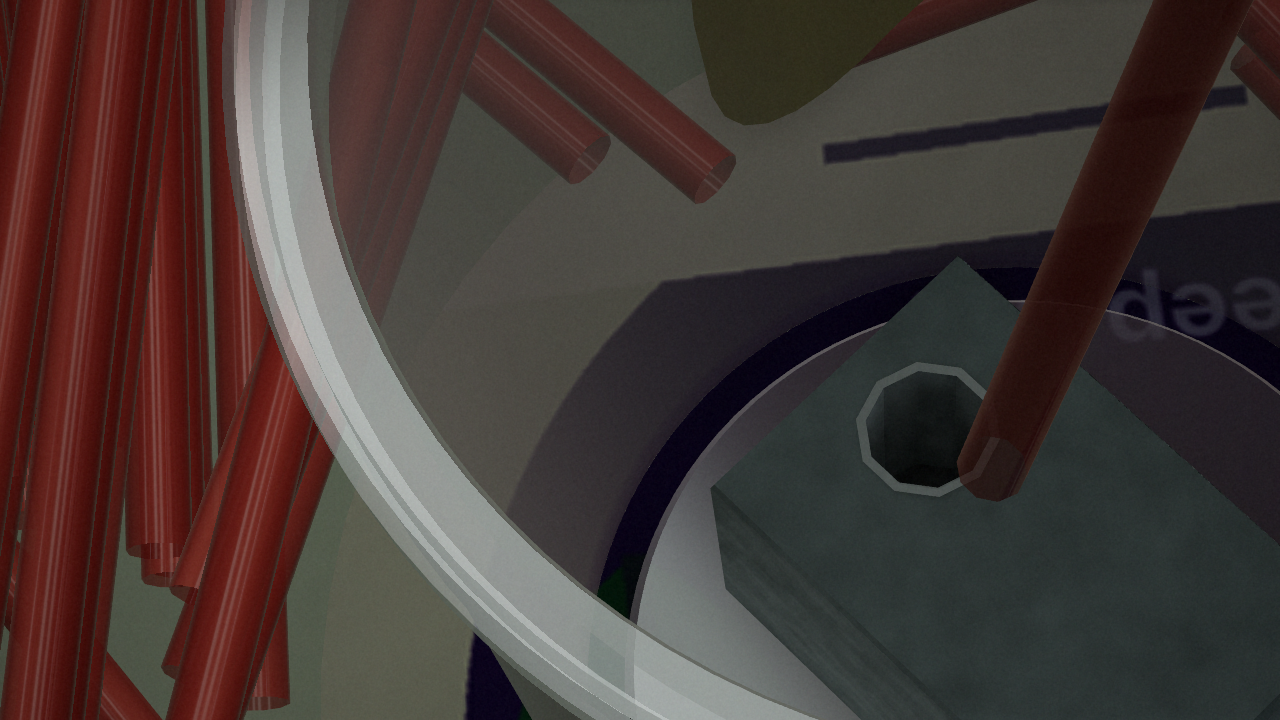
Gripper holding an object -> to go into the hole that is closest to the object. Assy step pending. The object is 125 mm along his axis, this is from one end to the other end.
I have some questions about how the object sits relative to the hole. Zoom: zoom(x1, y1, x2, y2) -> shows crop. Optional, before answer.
zoom(850, 300, 1220, 670)
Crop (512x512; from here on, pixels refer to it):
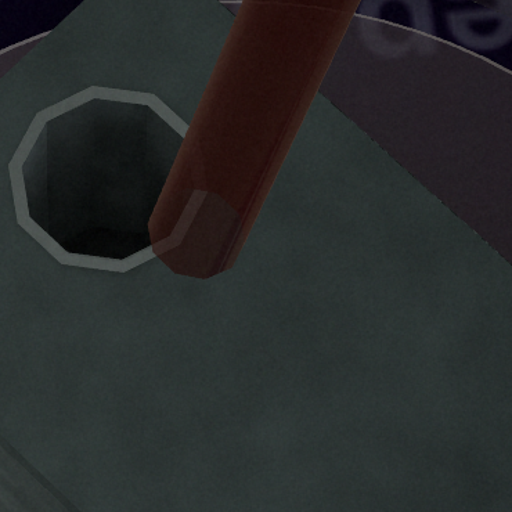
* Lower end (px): (196, 233)
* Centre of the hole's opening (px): (107, 178)
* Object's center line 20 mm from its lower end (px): (260, 91)
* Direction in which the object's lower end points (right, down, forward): [-0.08, 0.40, 0.91]
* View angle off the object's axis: 24 deg
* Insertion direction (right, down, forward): [0.07, 0.36, 0.93]
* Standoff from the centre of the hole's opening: 2 mm
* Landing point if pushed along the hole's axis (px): (195, 244)
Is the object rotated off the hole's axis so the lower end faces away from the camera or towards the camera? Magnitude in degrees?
Towards, 3 deg
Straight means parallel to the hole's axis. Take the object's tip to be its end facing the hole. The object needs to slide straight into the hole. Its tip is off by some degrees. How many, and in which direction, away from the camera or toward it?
3 degrees, toward the camera.
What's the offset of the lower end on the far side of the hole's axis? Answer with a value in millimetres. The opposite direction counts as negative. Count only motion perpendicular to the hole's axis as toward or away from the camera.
-4
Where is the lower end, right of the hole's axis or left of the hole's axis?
Right
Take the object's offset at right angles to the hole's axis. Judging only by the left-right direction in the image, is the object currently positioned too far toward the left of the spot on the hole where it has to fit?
No
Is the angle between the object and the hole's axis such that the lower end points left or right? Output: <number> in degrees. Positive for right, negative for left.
-8
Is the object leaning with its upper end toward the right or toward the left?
Its upper end is leaning toward the right.
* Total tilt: 9 deg
